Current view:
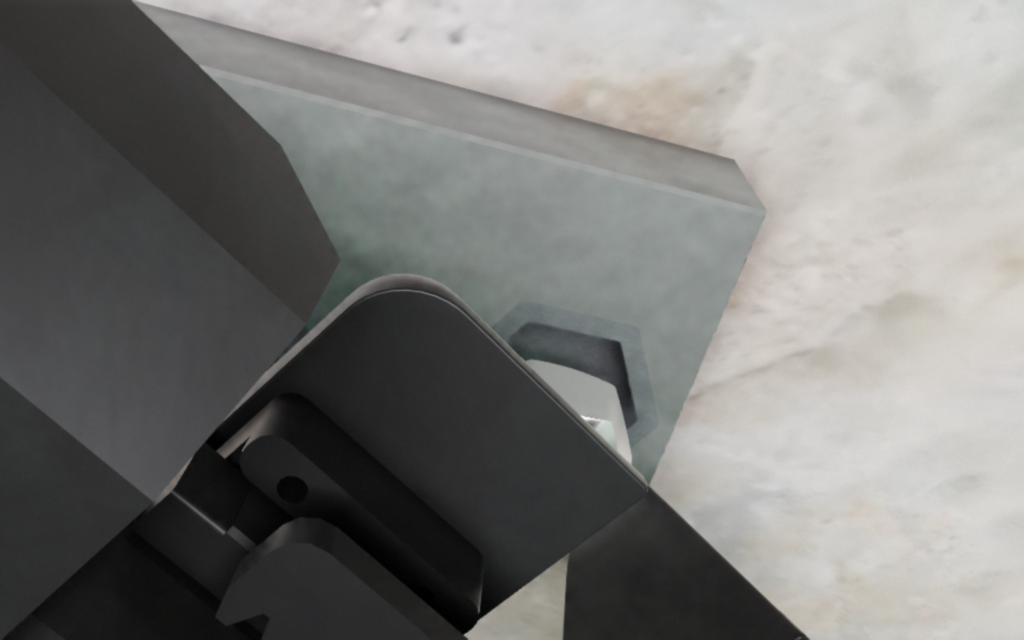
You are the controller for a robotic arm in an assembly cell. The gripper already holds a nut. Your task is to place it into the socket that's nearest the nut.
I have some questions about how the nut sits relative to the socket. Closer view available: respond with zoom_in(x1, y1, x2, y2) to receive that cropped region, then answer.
zoom_in(300, 180, 640, 520)
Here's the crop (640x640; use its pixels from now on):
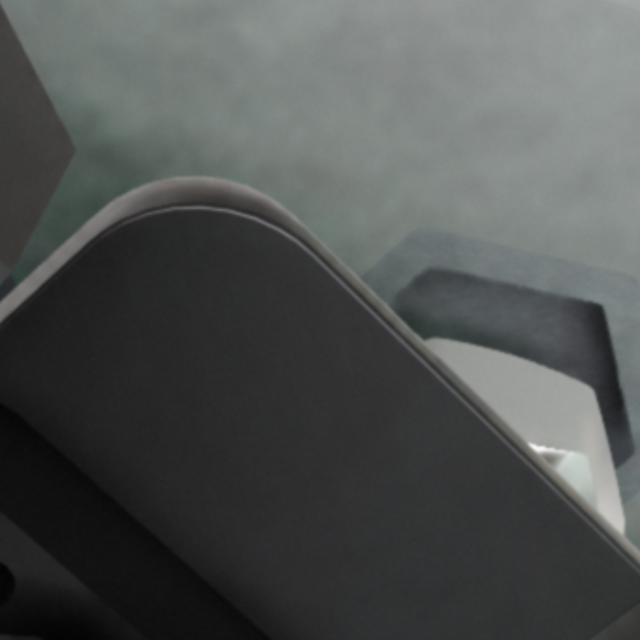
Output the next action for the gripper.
Tilt the nut's tail end 10° to the right, pivoting on its leading end. Shift the nut 0.0026 m away from the viewer. Then slide it straight in.
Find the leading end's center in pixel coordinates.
[471, 465]
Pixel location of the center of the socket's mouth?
[469, 417]
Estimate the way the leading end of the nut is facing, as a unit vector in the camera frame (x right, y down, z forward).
[0.13, -0.48, 0.87]
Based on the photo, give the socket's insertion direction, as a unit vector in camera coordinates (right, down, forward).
[-0.05, -0.48, 0.87]
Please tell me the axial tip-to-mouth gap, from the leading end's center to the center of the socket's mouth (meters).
0.0113 m
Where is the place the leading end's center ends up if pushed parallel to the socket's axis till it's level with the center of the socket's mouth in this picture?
[461, 393]
